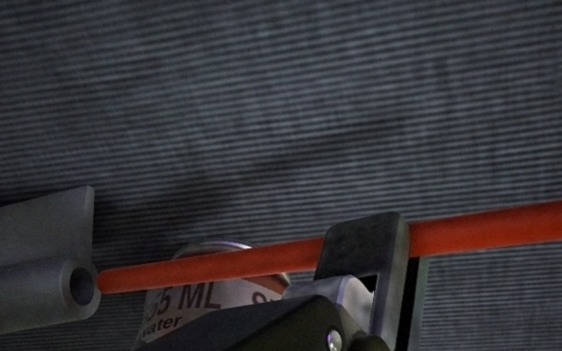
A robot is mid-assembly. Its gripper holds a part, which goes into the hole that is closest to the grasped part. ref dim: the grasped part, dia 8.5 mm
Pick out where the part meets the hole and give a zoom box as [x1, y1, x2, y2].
[60, 221, 190, 351]
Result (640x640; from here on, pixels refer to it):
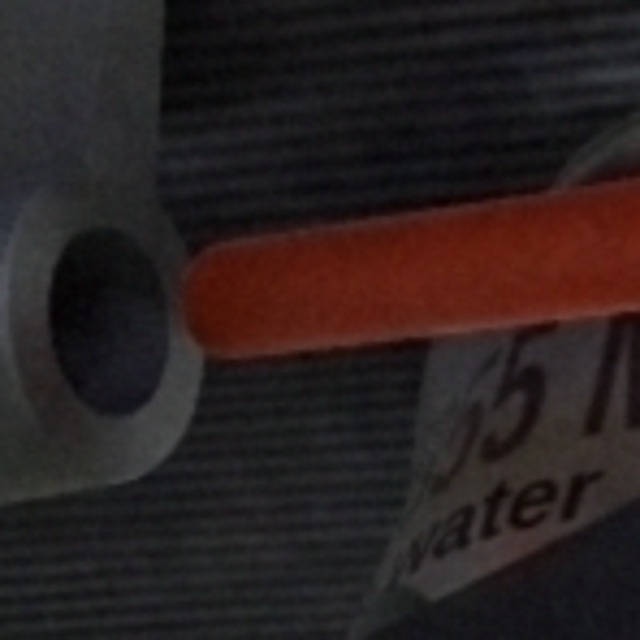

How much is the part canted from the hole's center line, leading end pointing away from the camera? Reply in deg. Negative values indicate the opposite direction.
+18

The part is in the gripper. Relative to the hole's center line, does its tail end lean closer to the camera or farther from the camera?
Closer

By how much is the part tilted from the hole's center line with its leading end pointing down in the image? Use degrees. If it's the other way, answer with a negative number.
-2

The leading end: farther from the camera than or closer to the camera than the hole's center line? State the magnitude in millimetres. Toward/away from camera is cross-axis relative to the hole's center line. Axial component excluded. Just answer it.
2.2 mm farther

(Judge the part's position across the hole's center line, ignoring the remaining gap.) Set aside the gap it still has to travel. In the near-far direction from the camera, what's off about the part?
It's too far from the camera.

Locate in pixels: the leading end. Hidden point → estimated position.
(226, 300)

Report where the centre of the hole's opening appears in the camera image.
(110, 320)

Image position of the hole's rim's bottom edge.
(125, 417)

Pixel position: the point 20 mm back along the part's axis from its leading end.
(408, 275)

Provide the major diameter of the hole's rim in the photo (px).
194

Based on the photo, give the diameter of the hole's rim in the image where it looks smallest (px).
119

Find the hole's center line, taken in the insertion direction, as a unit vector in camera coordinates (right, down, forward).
[-0.93, 0.22, 0.29]

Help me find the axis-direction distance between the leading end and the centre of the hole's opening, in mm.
8.5

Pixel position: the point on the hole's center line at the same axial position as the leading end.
(208, 301)

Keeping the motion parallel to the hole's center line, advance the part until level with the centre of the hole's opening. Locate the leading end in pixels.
(129, 319)

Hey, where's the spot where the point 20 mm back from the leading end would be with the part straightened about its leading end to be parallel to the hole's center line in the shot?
(464, 253)
